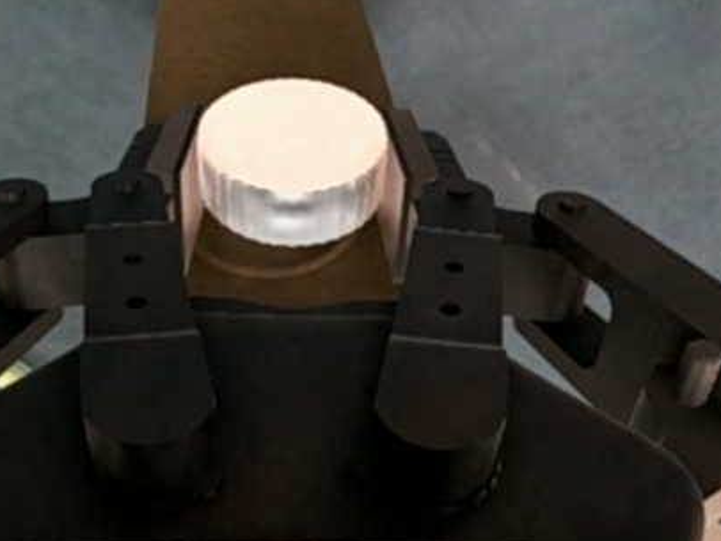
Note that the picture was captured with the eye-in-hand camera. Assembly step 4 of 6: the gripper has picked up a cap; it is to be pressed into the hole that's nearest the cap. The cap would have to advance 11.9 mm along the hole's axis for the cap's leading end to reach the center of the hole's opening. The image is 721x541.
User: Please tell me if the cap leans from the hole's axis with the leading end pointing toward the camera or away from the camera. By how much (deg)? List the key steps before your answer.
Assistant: If it were straight, the cap would be seen about 44° from end-on
It's seen about 49° from end-on
Its back end leans 49 - 44 = 5° away from the camera, so its leading end points toward the camera
=> Toward, 5°

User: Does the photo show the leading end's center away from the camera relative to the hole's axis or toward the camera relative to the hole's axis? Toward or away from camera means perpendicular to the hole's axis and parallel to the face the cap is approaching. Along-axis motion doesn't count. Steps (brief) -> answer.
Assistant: Leading end at (291, 181), hole at (268, 201)
Gap along the axis ≈ 11.9 mm
Pushed straight in, it lands at (290, 217)
Its miss has a component of 16.1 px toward the camera
Scale that way ≈ 3.26 px/mm
Offset = 16.1 / 3.26 = 4.9 mm
=> Toward

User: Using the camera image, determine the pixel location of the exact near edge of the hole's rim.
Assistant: (267, 269)

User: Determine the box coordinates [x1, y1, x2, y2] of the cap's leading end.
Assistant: [199, 126, 383, 246]

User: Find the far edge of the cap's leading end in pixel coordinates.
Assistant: (290, 126)

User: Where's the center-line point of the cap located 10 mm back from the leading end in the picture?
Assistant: (292, 144)

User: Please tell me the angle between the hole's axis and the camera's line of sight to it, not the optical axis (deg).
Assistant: 42°

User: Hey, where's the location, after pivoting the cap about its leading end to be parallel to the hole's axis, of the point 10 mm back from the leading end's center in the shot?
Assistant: (292, 147)
